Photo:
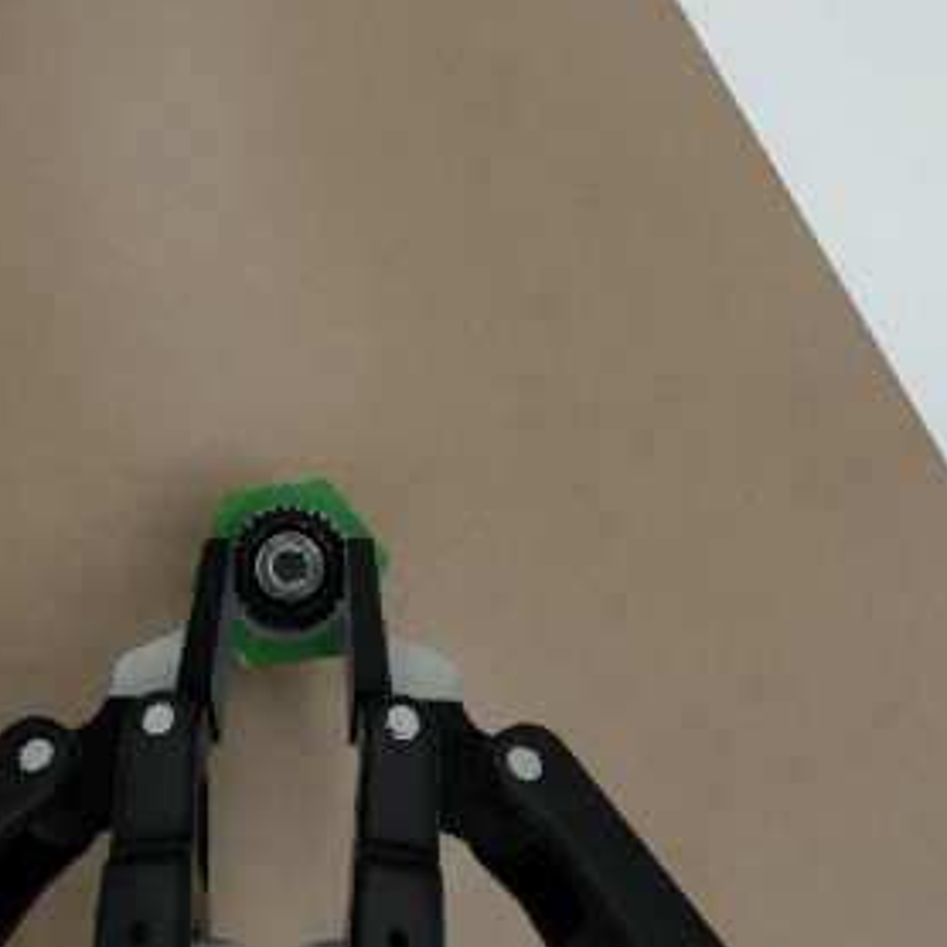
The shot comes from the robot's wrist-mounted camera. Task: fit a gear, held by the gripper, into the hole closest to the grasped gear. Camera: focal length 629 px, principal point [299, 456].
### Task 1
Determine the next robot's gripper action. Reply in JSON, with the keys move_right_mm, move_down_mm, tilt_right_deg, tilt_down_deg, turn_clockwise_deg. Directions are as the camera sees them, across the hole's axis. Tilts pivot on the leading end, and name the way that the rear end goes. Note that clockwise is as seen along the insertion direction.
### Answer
{"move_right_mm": -0.5, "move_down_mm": 2.8, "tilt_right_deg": 0, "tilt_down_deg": 0, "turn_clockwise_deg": 0}
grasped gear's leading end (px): [291, 562]
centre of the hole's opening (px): [289, 572]
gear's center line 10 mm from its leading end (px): [289, 566]
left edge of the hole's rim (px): [226, 572]
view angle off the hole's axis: 7 degrees
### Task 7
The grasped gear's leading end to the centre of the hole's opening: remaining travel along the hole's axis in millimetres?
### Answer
Can't tell exactly from nearly end-on: probably 0 to 6 mm. A side view would help.
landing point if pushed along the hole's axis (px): [291, 561]
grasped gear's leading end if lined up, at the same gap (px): [289, 573]
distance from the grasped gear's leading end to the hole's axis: 3 mm
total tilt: 0 degrees
